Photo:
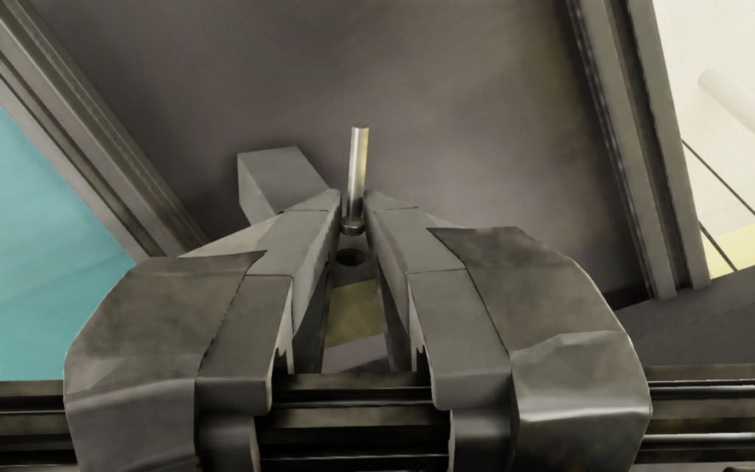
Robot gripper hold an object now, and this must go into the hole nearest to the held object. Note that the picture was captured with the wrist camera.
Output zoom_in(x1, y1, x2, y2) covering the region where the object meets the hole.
zoom_in(250, 80, 490, 320)
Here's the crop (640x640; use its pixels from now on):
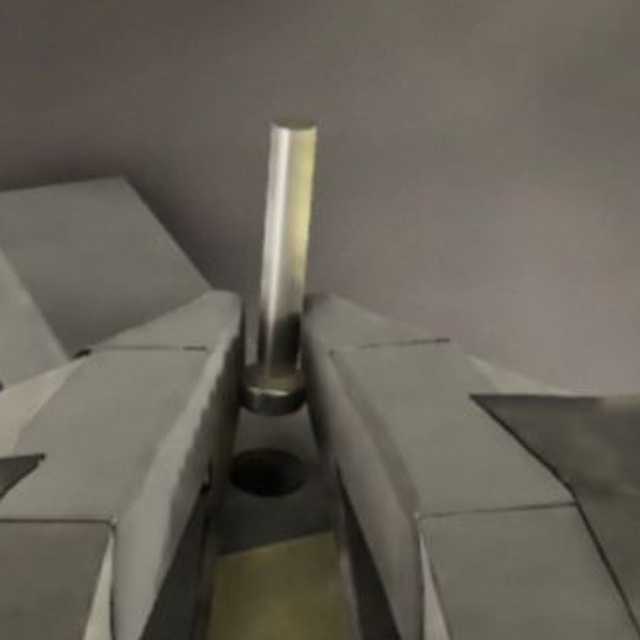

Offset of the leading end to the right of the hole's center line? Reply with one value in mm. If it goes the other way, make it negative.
-0.1

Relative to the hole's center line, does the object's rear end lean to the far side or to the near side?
far side

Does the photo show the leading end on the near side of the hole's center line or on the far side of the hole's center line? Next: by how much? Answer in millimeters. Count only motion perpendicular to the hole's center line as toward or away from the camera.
2.7 mm to the near side

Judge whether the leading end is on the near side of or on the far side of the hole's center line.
near side

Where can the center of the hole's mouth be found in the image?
(267, 472)

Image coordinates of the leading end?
(270, 401)

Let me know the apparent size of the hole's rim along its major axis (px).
83

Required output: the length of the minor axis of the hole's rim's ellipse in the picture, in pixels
49

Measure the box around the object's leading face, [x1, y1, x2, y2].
[236, 385, 305, 418]

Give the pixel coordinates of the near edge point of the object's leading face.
(269, 418)

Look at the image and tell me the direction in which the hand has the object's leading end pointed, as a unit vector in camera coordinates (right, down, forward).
[-0.08, 0.87, 0.48]

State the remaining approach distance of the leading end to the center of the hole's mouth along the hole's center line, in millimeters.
10.5 mm

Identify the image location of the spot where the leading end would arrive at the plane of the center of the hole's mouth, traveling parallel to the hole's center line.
(264, 487)

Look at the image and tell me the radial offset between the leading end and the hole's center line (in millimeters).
2.7
